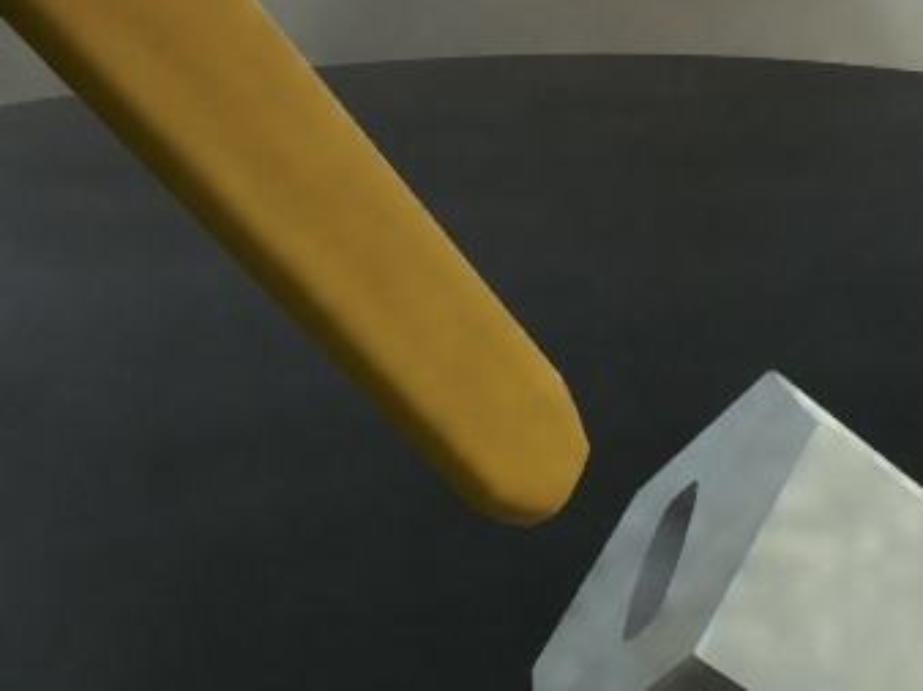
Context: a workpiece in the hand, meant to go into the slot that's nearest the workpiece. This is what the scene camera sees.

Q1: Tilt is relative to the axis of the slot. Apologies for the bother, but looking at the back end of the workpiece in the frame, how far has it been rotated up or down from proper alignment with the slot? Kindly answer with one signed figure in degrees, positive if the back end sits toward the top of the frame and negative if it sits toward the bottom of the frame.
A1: +12.2°
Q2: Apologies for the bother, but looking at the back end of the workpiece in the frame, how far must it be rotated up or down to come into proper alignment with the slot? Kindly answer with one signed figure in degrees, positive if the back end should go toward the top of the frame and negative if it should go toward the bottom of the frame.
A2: -12.2°
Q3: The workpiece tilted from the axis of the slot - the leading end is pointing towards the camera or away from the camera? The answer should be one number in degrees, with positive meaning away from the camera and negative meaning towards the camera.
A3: 10.5
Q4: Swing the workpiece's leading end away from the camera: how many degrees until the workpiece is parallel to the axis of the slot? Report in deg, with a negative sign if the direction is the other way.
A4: -10.5
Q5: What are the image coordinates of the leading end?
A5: [558, 484]
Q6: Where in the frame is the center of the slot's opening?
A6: [660, 558]
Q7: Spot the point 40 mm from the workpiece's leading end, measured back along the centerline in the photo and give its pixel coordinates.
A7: [239, 135]
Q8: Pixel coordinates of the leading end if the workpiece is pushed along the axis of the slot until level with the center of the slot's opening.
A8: [662, 556]
